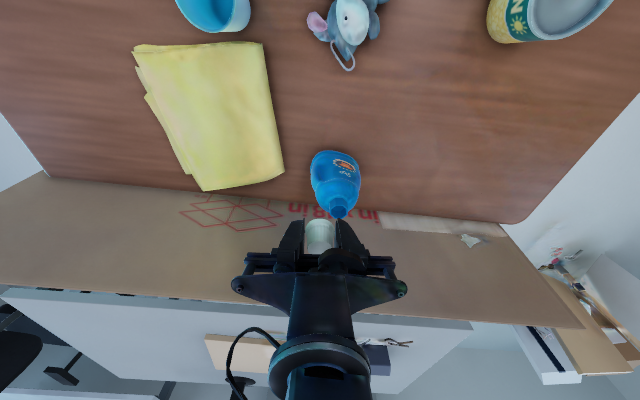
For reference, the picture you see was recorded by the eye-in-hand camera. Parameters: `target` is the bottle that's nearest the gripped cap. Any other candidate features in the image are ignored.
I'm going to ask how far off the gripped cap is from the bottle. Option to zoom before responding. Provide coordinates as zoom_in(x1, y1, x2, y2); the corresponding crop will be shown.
zoom_in(260, 170, 360, 270)
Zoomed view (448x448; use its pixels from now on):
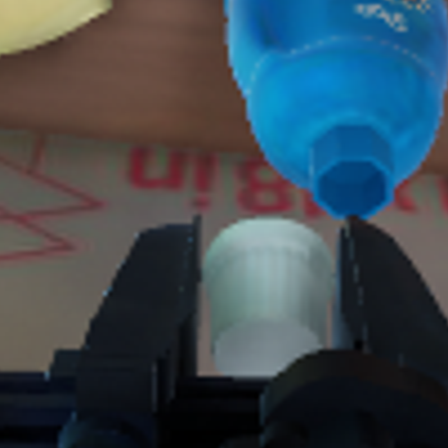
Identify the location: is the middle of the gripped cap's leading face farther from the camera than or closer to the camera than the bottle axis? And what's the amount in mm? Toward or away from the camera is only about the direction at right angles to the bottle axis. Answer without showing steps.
9.8 mm closer
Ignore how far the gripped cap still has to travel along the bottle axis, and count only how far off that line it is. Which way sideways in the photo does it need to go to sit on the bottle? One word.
right
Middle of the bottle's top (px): [353, 187]
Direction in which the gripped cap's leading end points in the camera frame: [0.01, -0.58, 0.81]
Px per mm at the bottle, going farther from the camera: 3.3
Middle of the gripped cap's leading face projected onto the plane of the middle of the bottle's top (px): [272, 157]
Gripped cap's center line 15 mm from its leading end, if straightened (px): [266, 319]
